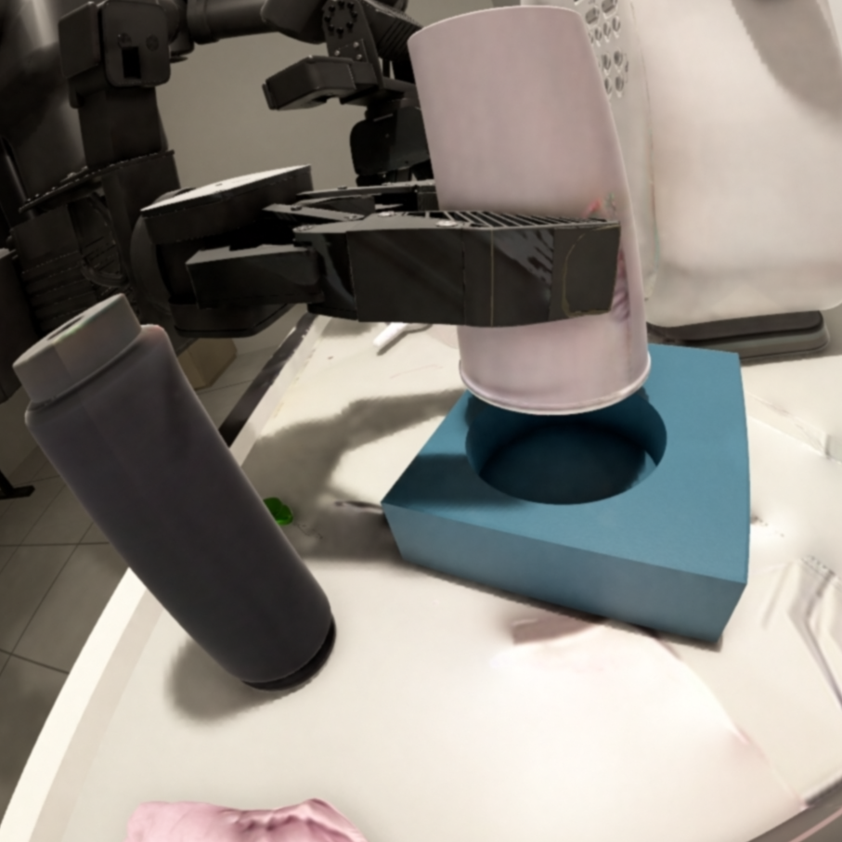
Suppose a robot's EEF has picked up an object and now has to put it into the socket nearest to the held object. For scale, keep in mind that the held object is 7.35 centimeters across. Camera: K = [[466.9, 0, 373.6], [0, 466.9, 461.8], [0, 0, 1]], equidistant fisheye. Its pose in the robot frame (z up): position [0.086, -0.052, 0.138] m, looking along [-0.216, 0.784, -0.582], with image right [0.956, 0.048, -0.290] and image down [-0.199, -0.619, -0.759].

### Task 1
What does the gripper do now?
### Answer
Move the object 1.9 mm to the right and 19.8 mm nearer to the camera. Then guide it straight in.

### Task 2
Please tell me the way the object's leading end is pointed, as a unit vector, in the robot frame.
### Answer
[-0.03, 0.01, -1.00]

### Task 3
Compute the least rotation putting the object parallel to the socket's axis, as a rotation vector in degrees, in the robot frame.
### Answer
[0, -2, 0]

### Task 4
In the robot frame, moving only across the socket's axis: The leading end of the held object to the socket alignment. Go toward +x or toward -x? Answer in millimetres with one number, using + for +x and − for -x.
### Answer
-2.8
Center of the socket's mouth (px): (565, 431)
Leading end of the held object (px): (554, 361)
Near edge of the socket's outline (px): (569, 506)
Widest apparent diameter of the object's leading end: 190 px
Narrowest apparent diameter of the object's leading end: 93 px
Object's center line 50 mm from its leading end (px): (540, 231)
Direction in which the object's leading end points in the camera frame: [0.26, 0.76, 0.59]
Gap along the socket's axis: 18.5 mm
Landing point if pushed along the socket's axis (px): (558, 401)
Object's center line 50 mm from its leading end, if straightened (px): (536, 232)
